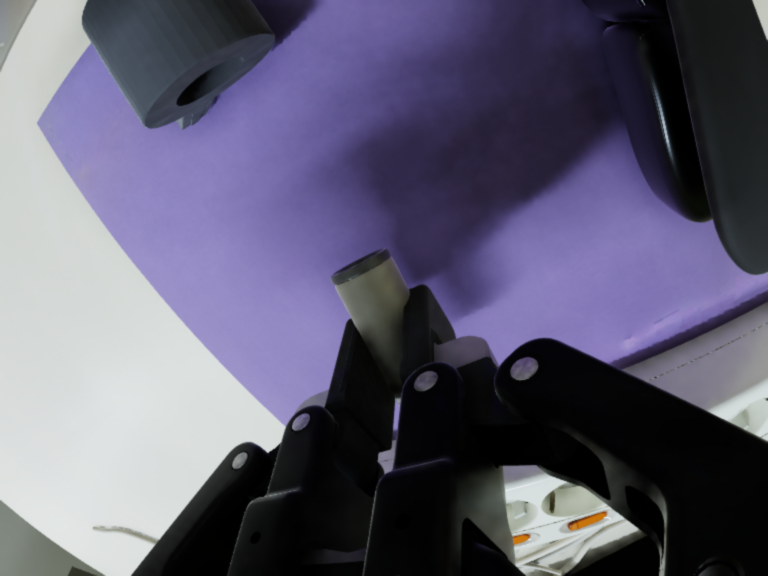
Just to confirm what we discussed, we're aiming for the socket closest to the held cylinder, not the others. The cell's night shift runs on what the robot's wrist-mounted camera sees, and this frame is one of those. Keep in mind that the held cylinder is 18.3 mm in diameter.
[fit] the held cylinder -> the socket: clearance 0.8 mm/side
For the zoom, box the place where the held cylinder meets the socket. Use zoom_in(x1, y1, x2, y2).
zoom_in(90, 10, 520, 440)
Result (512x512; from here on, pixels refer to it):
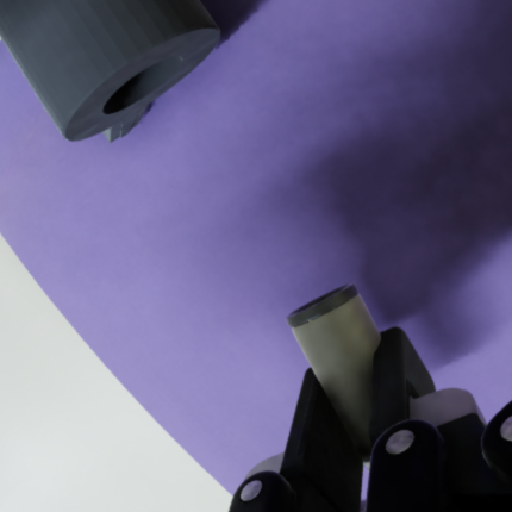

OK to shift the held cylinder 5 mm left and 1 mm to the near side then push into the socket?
Not yet. Swing the held cylinder's rear end 7° right and 15° to the far side, pivoting on its leading end. Then make that move, and guide it straight in.

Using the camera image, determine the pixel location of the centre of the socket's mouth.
[142, 85]

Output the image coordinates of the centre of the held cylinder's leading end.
[319, 299]

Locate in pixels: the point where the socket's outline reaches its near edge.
[134, 75]

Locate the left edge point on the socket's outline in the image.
[104, 113]

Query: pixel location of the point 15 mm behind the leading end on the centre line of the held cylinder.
[348, 355]

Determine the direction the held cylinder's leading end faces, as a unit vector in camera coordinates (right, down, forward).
[-0.45, -0.88, -0.15]

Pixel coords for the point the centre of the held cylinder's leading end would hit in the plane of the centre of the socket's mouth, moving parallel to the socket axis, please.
[164, 71]

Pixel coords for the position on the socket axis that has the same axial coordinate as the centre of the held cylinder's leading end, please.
[300, 313]
